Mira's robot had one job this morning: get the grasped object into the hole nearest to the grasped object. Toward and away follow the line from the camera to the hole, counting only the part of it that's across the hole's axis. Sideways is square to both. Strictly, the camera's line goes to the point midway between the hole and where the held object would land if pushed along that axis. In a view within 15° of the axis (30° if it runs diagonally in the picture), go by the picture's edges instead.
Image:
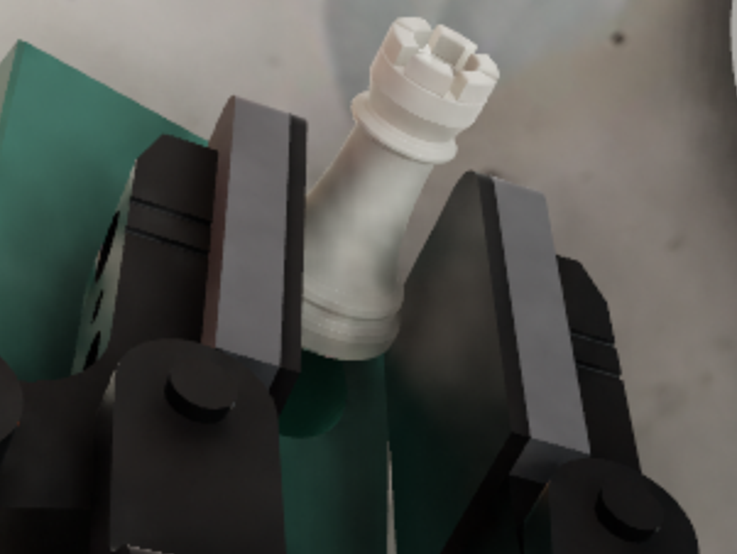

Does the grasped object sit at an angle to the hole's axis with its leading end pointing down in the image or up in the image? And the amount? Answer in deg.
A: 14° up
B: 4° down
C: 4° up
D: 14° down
D

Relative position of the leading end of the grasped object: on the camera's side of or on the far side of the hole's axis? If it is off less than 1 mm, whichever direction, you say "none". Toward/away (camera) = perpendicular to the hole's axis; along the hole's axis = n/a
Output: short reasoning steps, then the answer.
Leading end at (307, 305), hole at (265, 352)
Gap along the axis ≈ 5.4 mm
Pushed straight in, it lands at (274, 337)
Its miss has a component of 17.0 px away from the camera
Scale that way ≈ 6.52 px/mm
Offset = 17.0 / 6.52 = 2.6 mm
Final answer: far side

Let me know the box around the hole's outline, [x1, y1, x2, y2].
[180, 271, 346, 437]

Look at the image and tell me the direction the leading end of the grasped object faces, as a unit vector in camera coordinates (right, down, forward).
[-0.43, 0.79, 0.44]

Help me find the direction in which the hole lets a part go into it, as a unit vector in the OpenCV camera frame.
[-0.58, 0.59, 0.56]
